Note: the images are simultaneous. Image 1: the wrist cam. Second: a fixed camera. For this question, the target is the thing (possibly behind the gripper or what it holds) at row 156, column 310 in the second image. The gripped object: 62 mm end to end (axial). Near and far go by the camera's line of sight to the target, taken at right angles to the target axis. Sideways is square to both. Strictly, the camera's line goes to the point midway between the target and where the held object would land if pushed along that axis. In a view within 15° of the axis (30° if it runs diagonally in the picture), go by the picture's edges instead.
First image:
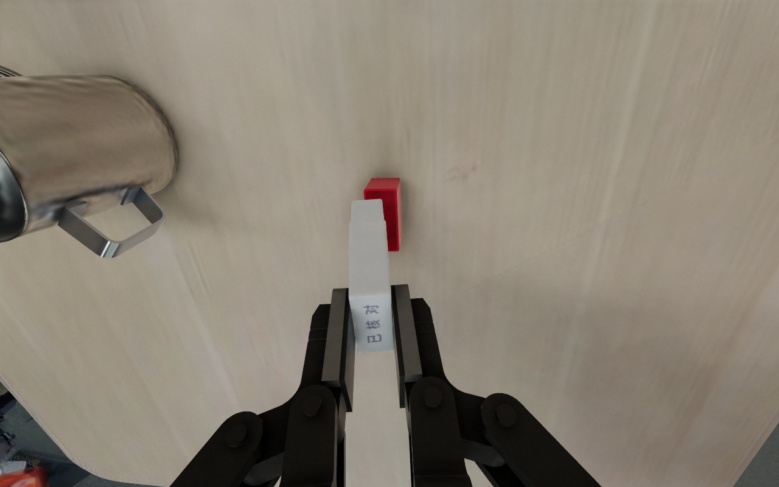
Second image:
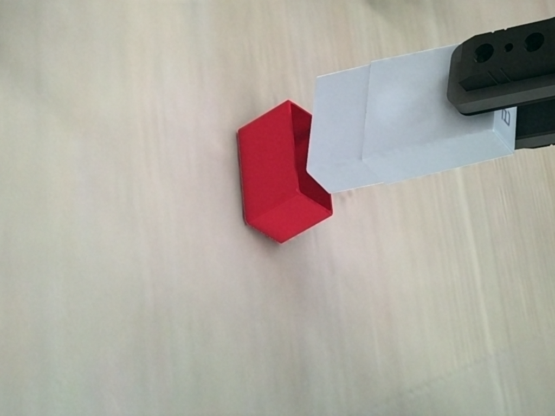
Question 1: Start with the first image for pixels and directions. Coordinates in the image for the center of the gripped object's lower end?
x=369, y=228

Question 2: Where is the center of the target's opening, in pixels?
x=382, y=221

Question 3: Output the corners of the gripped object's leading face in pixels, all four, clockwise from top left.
x=351, y=200, x=382, y=198, x=385, y=252, x=358, y=254

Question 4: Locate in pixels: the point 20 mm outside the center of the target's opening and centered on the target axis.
x=376, y=237

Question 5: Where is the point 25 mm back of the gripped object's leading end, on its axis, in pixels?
x=370, y=260

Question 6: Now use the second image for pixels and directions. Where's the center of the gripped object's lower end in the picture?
x=323, y=134

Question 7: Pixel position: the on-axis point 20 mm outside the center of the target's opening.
x=360, y=127

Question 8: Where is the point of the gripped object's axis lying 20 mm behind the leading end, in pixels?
x=380, y=122

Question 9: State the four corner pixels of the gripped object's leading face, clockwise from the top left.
x=316, y=75, x=339, y=100, x=330, y=194, x=306, y=171

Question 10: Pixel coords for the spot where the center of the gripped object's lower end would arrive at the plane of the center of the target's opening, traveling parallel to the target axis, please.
x=299, y=148

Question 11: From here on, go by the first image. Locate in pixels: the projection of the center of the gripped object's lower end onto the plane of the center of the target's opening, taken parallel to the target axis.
x=372, y=221

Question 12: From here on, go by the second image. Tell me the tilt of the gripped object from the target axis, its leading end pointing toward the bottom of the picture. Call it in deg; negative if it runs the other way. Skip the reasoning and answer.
-16

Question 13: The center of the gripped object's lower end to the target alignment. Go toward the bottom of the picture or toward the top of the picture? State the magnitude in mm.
Down, 3.8 mm

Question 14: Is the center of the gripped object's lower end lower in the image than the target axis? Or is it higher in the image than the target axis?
Higher

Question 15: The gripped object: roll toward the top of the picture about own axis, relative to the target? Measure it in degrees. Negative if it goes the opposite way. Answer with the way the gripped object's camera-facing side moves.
1

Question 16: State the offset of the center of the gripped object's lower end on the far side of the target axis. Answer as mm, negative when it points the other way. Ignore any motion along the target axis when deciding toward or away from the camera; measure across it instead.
-3.6

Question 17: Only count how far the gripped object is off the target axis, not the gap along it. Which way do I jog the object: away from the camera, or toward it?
away

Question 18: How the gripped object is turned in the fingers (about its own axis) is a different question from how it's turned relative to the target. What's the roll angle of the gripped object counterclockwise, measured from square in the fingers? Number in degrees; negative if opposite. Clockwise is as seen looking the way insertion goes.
0

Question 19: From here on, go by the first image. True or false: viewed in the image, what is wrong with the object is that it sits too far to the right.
False

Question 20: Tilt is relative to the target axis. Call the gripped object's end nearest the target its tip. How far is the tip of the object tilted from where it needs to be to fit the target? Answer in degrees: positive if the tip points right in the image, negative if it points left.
-14°

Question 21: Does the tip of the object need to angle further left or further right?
Further right
